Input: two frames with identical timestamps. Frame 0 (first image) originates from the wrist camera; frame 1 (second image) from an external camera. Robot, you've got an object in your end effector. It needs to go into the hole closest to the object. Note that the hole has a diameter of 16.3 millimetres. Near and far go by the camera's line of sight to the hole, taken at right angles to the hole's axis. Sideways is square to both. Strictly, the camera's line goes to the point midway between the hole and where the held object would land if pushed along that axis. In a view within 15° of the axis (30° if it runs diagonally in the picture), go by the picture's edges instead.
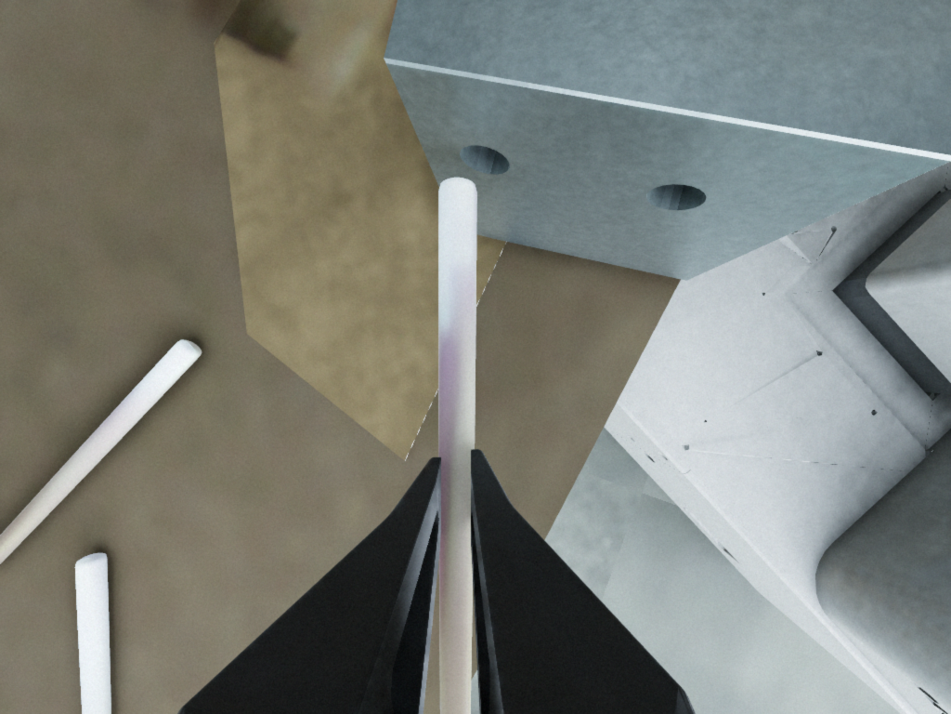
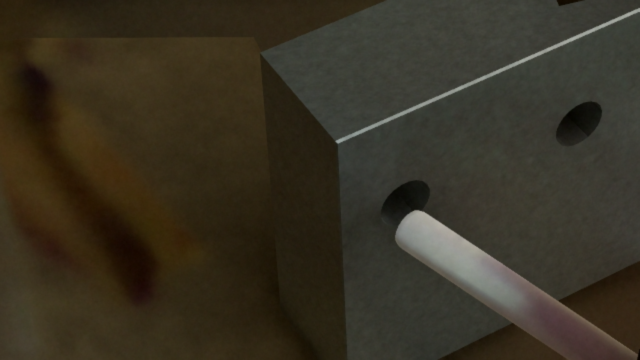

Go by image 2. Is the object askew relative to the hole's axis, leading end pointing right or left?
left
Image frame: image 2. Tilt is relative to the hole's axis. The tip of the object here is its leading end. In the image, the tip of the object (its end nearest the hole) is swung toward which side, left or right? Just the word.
left
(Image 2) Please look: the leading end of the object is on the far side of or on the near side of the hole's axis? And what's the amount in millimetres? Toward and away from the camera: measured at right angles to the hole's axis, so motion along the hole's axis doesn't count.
near side, 5.4 mm
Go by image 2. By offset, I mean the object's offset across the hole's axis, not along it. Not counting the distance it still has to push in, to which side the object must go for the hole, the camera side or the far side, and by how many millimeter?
To the far side, 5.4 mm.
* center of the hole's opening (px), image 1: x=484, y=160
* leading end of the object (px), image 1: x=457, y=184
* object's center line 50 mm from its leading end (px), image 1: x=457, y=343
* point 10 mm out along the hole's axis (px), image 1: x=477, y=191
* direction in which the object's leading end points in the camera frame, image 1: [0.00, -1.00, 0.04]
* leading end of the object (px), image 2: x=407, y=226
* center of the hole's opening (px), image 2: x=405, y=203
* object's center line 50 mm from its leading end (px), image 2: x=544, y=317
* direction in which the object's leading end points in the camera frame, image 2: [-0.70, -0.47, 0.54]
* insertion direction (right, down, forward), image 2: [-0.50, -0.61, 0.62]
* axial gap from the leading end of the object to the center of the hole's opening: 10.4 mm
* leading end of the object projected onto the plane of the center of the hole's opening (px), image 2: x=387, y=203
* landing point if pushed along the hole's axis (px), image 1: x=465, y=151
